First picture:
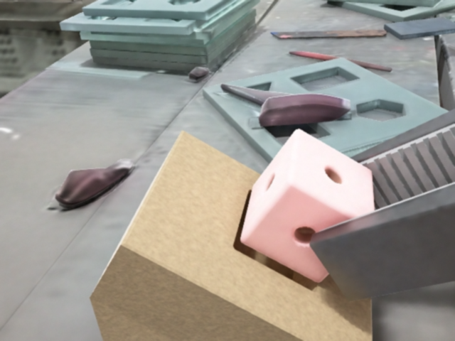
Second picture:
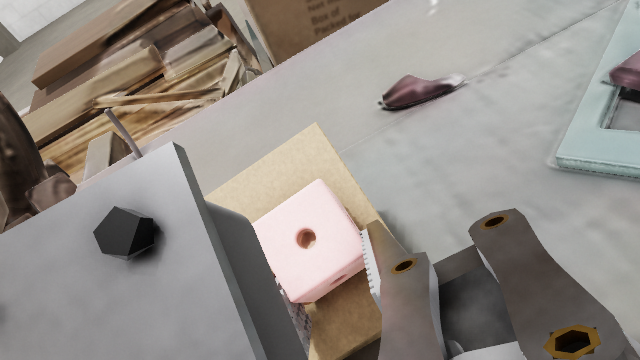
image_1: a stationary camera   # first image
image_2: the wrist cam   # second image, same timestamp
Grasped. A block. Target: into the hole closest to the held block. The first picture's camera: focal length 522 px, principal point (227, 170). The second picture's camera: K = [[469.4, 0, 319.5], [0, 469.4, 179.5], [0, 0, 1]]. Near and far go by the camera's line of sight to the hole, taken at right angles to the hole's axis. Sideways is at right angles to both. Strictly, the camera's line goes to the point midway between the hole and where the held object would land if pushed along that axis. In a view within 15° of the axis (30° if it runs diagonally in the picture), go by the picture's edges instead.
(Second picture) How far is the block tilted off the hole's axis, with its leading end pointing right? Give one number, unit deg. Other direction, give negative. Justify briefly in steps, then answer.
Leading end at (324, 247)
20 mm back along its center line: (312, 242)
If it were straight, that would be at (311, 242)
The difference has a component of 0.6 px right
At about 2.85 px/mm, that's 0.6 / 2.85 = 0.2 mm
Its back end leans asin(0.2 / 20) = 1° that way, so its leading end points left
=> -1

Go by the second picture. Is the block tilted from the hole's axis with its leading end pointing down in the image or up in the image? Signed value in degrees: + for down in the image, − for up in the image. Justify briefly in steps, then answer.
Leading end at (324, 247)
20 mm back along its center line: (312, 242)
If it were straight, that would be at (311, 242)
The difference has a component of 0.1 px up in the image
At about 2.95 px/mm, that's 0.1 / 2.95 = 0.0 mm
Its back end leans asin(0.0 / 20) = 0° that way
=> 0

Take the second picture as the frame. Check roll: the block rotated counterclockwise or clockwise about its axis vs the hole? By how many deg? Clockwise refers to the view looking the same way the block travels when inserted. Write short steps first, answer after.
Across its leading end, its midline runs from (292, 269) to (356, 226)
Matched to the hole, that would run from (292, 268) to (357, 226)
So it's rolled about 1° counterclockwise
=> Counterclockwise, 1°

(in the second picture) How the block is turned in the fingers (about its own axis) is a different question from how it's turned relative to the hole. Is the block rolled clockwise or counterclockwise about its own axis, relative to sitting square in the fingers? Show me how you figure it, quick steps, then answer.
Across its leading end, its midline runs from (292, 269) to (356, 226)
Square in the fingers, that would run from (290, 264) to (359, 230)
So it's rolled about 8° counterclockwise
=> Counterclockwise

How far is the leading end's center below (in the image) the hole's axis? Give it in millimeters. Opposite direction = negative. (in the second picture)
-0.9

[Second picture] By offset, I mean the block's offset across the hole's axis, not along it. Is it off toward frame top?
Yes

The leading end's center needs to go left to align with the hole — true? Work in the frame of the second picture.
Yes

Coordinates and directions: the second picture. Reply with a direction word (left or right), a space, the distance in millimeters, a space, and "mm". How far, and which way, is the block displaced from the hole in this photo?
right 2.4 mm
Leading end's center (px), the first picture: (283, 233)
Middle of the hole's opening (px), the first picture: (280, 237)
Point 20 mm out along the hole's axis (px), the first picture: (314, 199)
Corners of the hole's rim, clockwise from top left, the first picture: (249, 188), (322, 229), (316, 293), (232, 248)
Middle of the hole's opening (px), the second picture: (318, 250)
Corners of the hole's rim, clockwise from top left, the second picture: (266, 238), (331, 196), (373, 262), (305, 307)
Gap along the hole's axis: 0.3 mm
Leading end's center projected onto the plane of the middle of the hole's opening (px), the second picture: (324, 247)
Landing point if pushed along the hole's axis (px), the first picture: (283, 233)
